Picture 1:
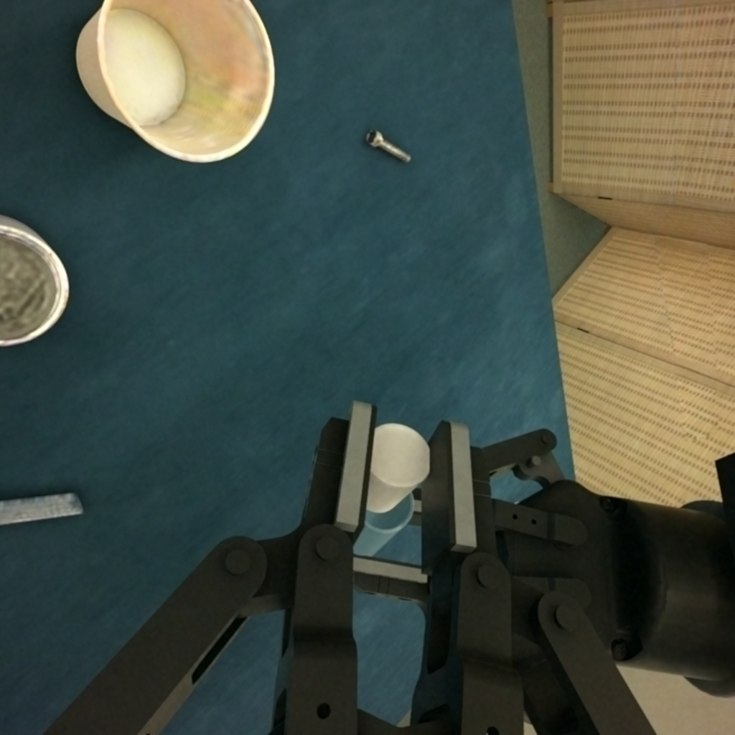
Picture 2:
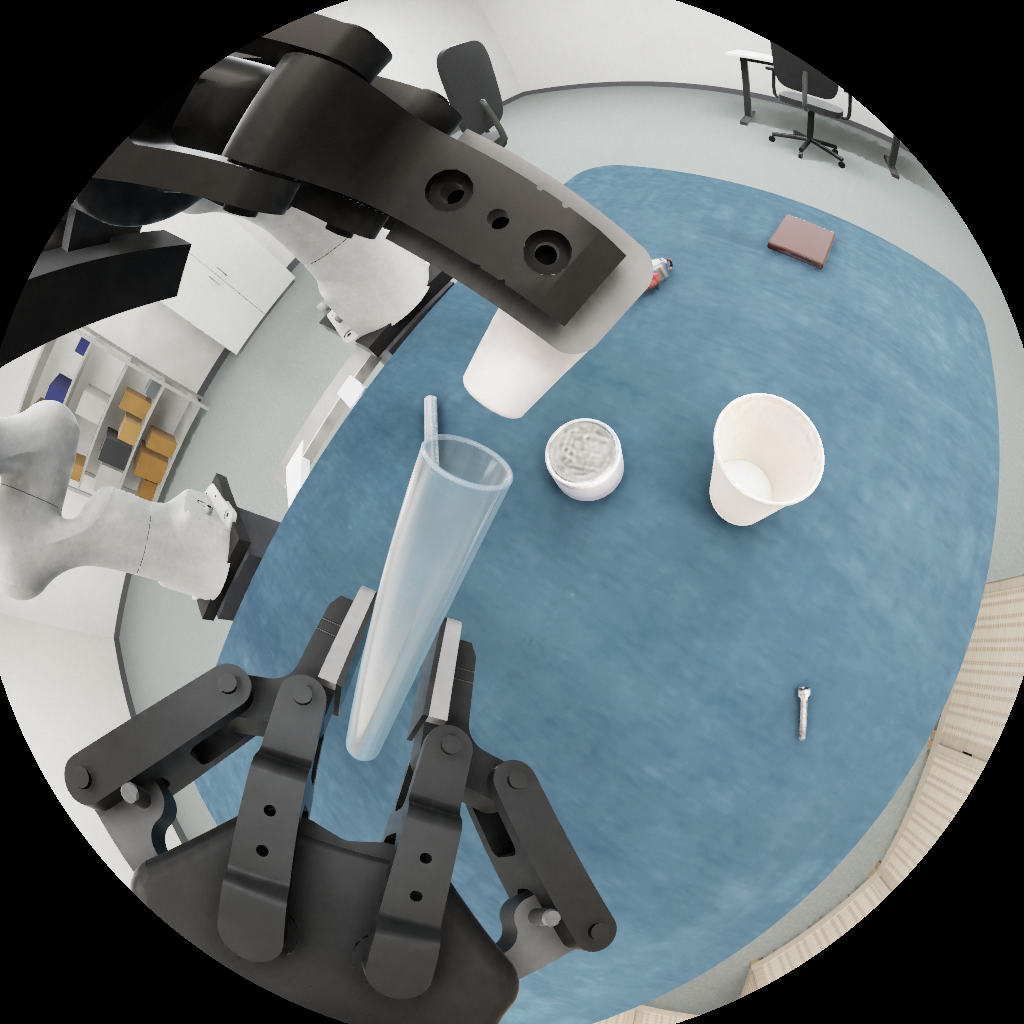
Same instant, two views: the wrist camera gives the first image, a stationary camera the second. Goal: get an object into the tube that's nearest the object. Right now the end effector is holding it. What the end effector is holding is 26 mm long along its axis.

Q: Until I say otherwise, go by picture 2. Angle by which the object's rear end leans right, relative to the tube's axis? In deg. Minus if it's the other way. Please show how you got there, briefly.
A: Leading end at (491, 397)
10 mm back along its center line: (518, 360)
If it were straight, that would be at (510, 355)
The difference has a component of 9.1 px right
At about 4.89 px/mm, that's 9.1 / 4.89 = 1.9 mm
Its rear end leans asin(1.9 / 10) = 11° that way, so its leading end points left
=> 11

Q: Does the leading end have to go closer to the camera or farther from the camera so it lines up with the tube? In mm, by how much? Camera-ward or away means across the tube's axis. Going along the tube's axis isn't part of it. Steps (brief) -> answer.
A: Picture 2: leading end at (491, 397), tube at (468, 458)
Picture 1: leading end at (376, 491), tube at (385, 501)
Let g be the gap along the axis, d the offset away from picture 2's camera, and s the offset to the right in picture 2
s ≈ -0.6 mm
In picture 2 it looks 13.8 mm out along the axis: 0.9 g + 0.43 d = 13.8
In picture 1 it looks -4.3 mm across the axis (right is positive): -0.88 d - 0.47 s = -4.3
Solving: g = 12.8 mm, d = 5.2 mm
=> Closer, 5.2 mm

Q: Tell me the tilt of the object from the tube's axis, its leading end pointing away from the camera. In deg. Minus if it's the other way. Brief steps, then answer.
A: Leading end at (491, 397)
10 mm back along its center line: (518, 360)
If it were straight, that would be at (510, 355)
The difference has a component of 0.4 px closer to the camera
At about 0.69 px/mm, that's 0.4 / 0.69 = 0.6 mm
Its rear end leans asin(0.6 / 10) = 3° that way, so its leading end points farther from the camera
=> 3

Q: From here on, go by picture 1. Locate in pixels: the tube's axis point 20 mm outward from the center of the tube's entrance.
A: (396, 486)

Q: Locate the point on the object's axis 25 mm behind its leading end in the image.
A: (397, 455)

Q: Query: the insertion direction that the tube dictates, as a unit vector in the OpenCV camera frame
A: [-0.15, 0.46, 0.88]

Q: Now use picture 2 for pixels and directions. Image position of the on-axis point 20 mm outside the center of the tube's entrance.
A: (506, 373)

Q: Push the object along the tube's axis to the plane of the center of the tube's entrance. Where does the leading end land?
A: (470, 448)

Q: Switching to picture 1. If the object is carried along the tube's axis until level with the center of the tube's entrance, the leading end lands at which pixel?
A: (370, 500)
